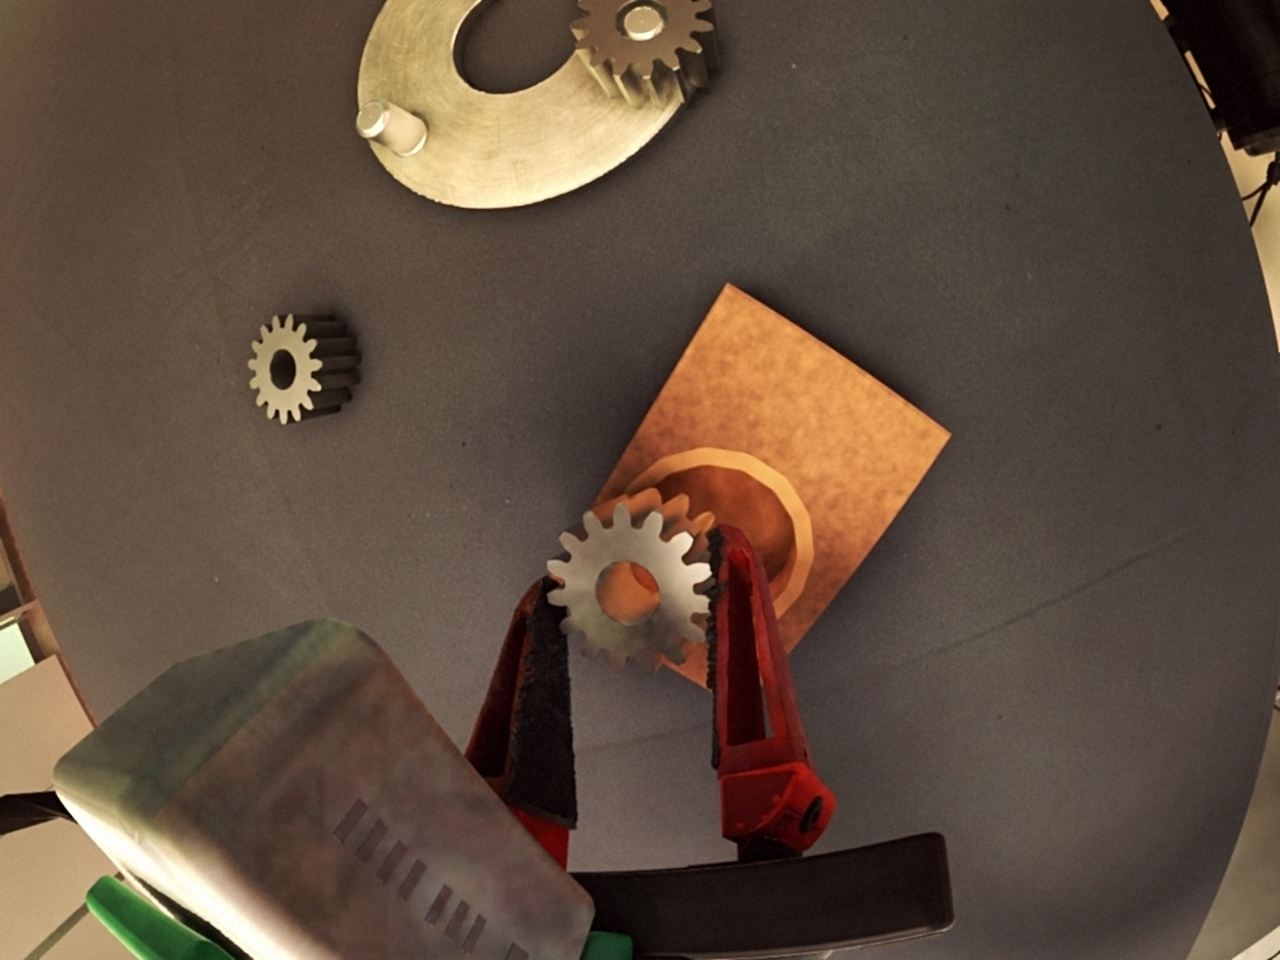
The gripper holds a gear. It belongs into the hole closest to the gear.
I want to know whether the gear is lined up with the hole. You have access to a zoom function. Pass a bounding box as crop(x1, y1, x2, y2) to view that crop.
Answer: crop(350, 350, 810, 810)
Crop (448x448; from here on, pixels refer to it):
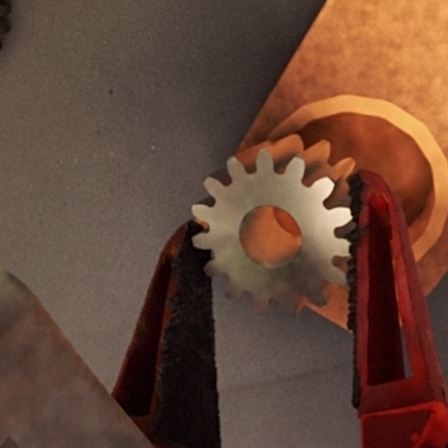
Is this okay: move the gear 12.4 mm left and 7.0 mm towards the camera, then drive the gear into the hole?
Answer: Not yet. That move goes the wrong way. Swing the gear's back end 9° right and 4° away from the camera, pivoting on its leading end. Shift the gear 12.4 mm right and 7.0 mm towards the camera. Then push it straight in.
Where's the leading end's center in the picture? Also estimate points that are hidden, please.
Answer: [299, 209]
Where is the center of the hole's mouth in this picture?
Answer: [350, 195]
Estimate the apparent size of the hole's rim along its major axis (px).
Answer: 167 px
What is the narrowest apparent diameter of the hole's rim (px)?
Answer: 157 px
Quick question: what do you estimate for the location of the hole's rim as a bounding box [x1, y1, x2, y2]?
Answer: [268, 112, 434, 269]
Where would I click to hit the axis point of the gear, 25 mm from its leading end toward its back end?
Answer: [270, 237]
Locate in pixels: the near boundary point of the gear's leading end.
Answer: [322, 138]
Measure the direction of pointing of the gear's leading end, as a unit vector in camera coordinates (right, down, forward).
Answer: [0.31, -0.12, 0.94]
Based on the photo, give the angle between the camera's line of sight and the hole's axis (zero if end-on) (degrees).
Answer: 21°
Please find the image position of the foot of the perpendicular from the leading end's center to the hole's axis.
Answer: [349, 201]
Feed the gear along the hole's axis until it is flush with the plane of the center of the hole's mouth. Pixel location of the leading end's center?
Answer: [302, 203]
